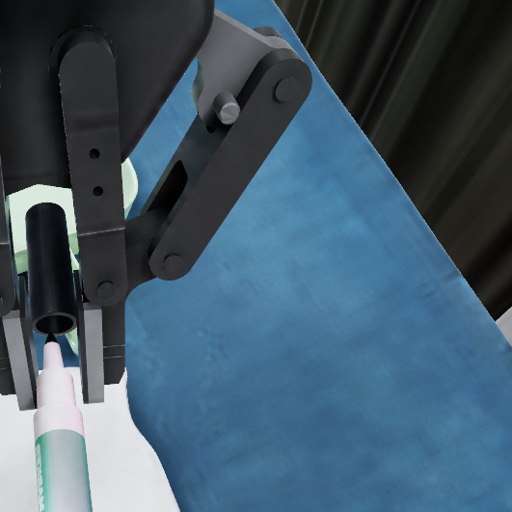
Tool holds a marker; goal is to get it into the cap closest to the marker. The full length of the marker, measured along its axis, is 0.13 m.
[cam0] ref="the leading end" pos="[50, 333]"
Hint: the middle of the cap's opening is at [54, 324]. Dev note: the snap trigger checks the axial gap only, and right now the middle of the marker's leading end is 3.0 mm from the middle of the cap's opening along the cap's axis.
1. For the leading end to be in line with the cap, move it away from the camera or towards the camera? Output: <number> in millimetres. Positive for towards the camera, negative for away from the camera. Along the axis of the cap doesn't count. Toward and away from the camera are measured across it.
0

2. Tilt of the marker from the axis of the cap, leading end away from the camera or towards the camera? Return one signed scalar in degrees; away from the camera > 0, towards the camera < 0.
15

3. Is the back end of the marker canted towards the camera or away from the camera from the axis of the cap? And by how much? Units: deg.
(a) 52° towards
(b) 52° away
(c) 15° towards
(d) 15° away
c

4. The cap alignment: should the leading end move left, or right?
Right

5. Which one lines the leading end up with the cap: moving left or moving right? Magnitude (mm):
Right, 2 mm
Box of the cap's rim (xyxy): [35, 315, 73, 333]
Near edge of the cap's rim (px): [53, 315]
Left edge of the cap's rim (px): [35, 326]
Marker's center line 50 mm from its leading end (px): [61, 461]
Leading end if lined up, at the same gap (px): [55, 332]
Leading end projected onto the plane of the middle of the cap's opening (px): [50, 325]
